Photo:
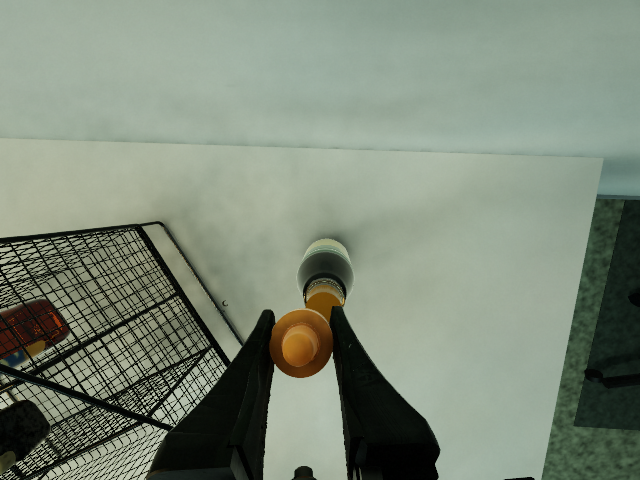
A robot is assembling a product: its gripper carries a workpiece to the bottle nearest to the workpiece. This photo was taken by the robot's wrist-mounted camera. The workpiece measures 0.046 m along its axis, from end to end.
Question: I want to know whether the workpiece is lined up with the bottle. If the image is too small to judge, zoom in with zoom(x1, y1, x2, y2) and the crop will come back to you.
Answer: zoom(190, 220, 450, 480)
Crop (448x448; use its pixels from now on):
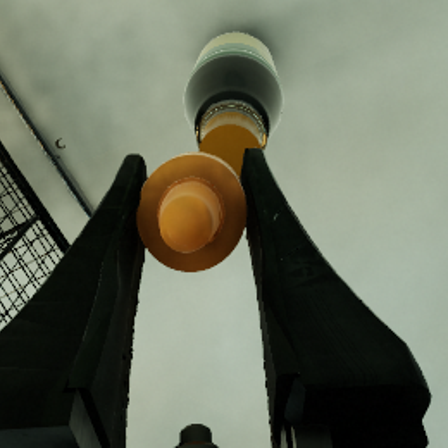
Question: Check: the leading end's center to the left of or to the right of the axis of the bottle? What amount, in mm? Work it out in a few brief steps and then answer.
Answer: Leading end at (194, 204), bottle at (230, 154)
Gap along the axis ≈ 40.8 mm
Pushed straight on, it lands at (205, 149)
Its miss has a component of 25.2 px to the left
Scale that way ≈ 2.49 px/mm
Offset = 25.2 / 2.49 = 10.1 mm
Answer: 10.1 mm left
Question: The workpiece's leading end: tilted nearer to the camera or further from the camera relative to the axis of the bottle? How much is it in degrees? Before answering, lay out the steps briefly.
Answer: If it were straight, the workpiece would be seen about 31° from end-on
It's seen about 6° from end-on
Its back end leans 31 - 6 = 25° nearer to the camera, so its leading end points further from the camera
Answer: 25° further
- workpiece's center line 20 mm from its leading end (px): (191, 212)
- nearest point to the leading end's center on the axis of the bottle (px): (226, 210)
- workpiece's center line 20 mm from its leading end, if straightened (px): (186, 245)
